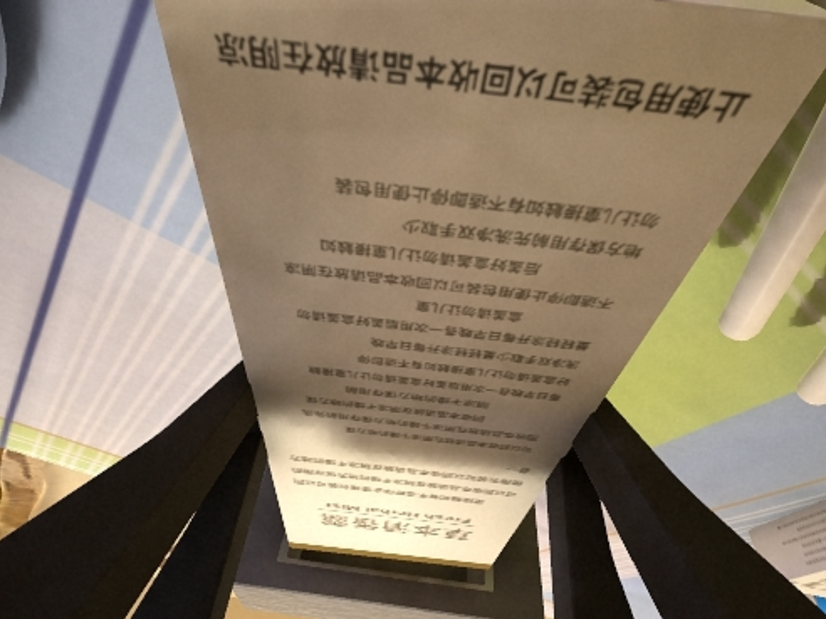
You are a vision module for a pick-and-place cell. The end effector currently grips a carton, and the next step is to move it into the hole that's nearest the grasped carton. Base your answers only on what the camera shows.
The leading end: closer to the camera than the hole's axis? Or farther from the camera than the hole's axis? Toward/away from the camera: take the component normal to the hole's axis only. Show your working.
Leading end at [394, 506], hole at [391, 517]
Gap along the axis ≈ 4.5 mm
Pushed straight in, it lands at [393, 511]
Its miss has a component of 5.6 px farther from the camera
Scale that way ≈ 3.09 px/mm
Offset = 5.6 / 3.09 = 1.8 mm
Answer: Farther

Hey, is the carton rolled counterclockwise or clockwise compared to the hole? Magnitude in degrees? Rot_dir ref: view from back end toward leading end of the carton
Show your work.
Across its leading end, its midline runs from [301, 496] to [486, 516]
Matched to the hole, that would run from [301, 493] to [486, 519]
So it's rolled about 1° counterclockwise
Answer: 1° counterclockwise

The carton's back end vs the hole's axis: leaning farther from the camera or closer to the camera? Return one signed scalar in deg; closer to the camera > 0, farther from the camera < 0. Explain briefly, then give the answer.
If it were straight, the carton would be seen about 21° from end-on
It's seen about 23° from end-on
Its back end leans 23 - 21 = 2° farther from the camera, so its leading end points closer to the camera
Answer: -2

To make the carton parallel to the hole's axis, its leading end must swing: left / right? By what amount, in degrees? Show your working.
Leading end at [394, 506]
50 mm back along its center line: [408, 421]
If it were straight, that would be at [409, 428]
The difference has a component of 1.9 px left
At about 4.1 px/mm, that's 1.9 / 4.1 = 0.5 mm
Its back end leans asin(0.5 / 50) = 1° that way, so its leading end points right
Answer: 1° left

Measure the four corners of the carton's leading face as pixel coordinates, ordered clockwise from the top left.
[311, 451], [484, 470], [489, 570], [289, 548]

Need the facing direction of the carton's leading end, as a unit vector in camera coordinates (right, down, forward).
[-0.08, 0.70, 0.71]
